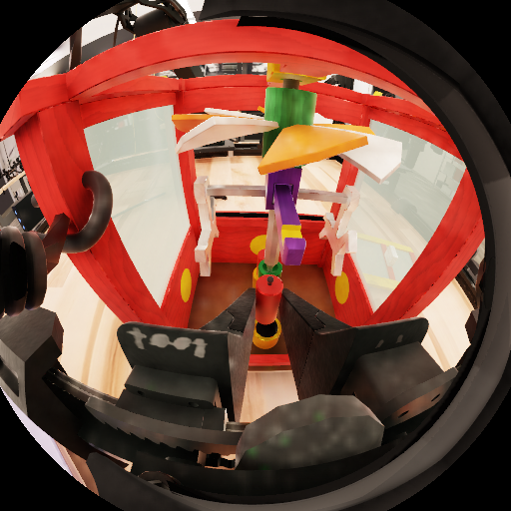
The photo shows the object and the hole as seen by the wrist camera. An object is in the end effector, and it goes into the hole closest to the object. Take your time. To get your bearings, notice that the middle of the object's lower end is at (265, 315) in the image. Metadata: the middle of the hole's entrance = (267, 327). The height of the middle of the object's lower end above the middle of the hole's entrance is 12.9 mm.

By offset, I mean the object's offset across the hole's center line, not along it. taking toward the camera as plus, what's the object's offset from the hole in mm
-2.1 mm

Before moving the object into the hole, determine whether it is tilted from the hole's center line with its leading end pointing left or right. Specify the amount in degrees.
Right, 1°
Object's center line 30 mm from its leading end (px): (269, 286)
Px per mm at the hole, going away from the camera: 1.3
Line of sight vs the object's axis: 30°
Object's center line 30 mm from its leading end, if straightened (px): (269, 287)
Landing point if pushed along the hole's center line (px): (263, 324)
